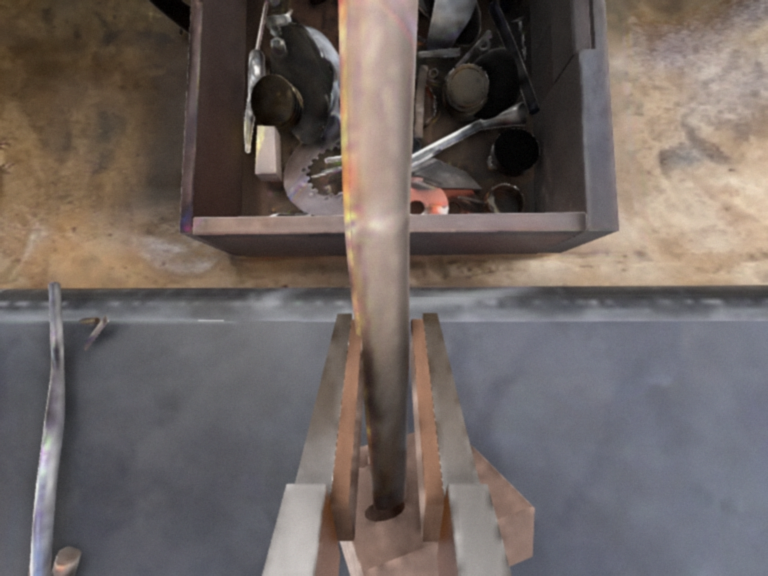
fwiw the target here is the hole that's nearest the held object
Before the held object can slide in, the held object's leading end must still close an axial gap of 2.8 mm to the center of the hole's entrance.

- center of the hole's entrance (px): [384, 509]
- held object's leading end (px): [389, 503]
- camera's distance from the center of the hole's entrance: 14.3 cm
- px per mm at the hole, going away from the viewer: 2.4
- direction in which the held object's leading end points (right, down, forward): [0.02, 0.92, 0.40]
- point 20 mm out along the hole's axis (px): [381, 454]
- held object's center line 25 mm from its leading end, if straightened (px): [385, 432]
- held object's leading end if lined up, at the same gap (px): [384, 502]

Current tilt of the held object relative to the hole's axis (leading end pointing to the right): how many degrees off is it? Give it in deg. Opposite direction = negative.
-1

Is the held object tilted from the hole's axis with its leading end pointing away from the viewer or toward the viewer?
away

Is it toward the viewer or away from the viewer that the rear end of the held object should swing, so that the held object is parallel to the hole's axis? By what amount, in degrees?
11° away

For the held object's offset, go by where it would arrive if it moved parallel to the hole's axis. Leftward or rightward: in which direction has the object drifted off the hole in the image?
Rightward
